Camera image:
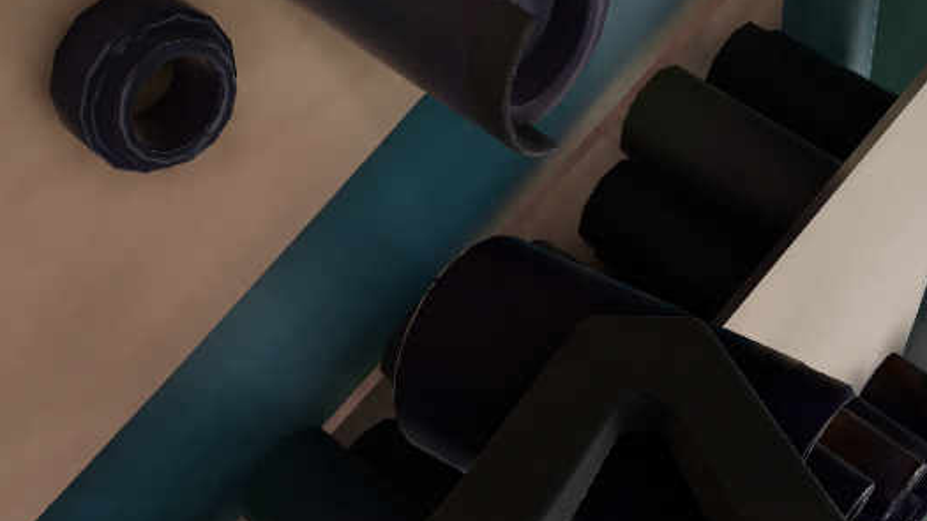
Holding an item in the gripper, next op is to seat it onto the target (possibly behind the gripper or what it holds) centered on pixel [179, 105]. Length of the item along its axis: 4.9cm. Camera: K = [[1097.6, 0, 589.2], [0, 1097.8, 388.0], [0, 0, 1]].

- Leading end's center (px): (466, 341)
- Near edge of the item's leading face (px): (415, 305)
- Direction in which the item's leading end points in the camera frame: [-0.83, -0.41, 0.38]
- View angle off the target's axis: 46°
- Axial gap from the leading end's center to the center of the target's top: 51.5 mm
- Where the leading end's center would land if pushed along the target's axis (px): (214, 151)
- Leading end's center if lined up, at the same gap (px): (445, 303)
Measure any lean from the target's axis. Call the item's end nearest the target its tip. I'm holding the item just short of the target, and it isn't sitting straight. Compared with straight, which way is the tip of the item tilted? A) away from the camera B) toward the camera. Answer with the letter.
A
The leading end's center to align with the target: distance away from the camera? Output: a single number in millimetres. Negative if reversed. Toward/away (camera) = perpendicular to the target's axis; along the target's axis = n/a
-11.0
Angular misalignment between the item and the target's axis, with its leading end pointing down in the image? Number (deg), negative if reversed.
9
